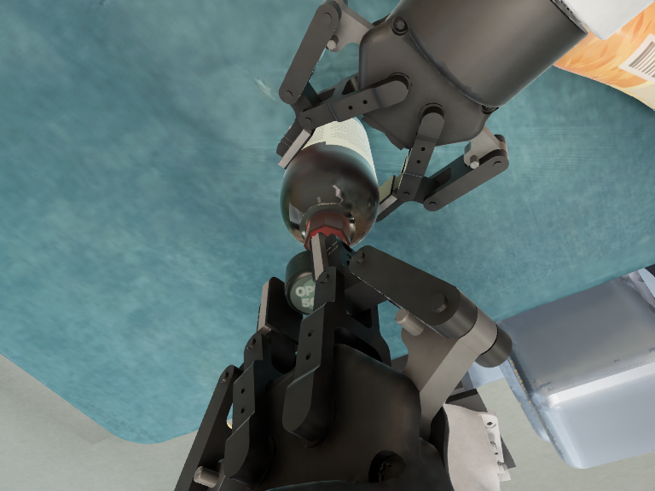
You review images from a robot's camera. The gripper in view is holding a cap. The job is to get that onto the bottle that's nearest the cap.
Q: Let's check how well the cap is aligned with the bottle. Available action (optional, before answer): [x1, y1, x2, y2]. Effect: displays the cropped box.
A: [280, 200, 400, 320]
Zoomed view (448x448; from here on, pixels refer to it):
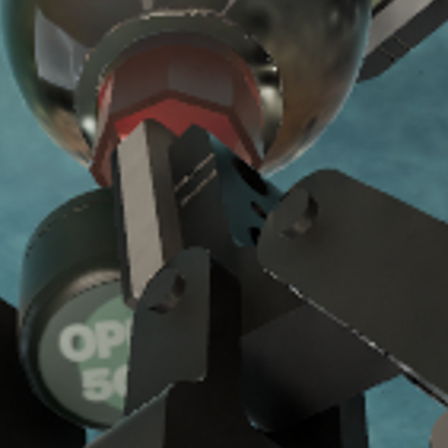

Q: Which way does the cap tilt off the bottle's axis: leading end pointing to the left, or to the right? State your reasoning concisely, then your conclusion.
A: Leading end at [124, 273]
10 mm back along its center line: [127, 315]
If it were straight, that would be at [119, 315]
The difference has a component of 7.8 px to the right
At about 7.31 px/mm, that's 7.8 / 7.31 = 1.1 mm
Its back end leans asin(1.1 / 10) = 6° that way, so its leading end points to the left
Final answer: left

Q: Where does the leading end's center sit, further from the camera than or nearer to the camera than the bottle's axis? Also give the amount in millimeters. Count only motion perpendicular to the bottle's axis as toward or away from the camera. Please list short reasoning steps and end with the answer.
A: Leading end at [124, 273], bottle at [175, 166]
Gap along the axis ≈ 7.9 mm
Pushed straight on, it lands at [127, 241]
Its miss has a component of 78.5 px further from the camera
Scale that way ≈ 5.83 px/mm
Offset = 78.5 / 5.83 = 13.5 mm
Final answer: further, 13.5 mm

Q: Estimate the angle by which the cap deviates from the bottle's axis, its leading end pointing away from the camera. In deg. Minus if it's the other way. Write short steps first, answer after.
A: Leading end at [124, 273]
10 mm back along its center line: [127, 315]
If it were straight, that would be at [119, 315]
The difference has a component of 1.2 px nearer to the camera
At about 5.88 px/mm, that's 1.2 / 5.88 = 0.2 mm
Its back end leans asin(0.2 / 10) = 1° that way, so its leading end points further from the camera
Final answer: 1

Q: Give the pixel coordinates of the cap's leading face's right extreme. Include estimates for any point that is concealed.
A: [227, 275]

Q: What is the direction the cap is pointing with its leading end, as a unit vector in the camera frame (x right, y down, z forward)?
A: [-0.08, -0.51, 0.86]
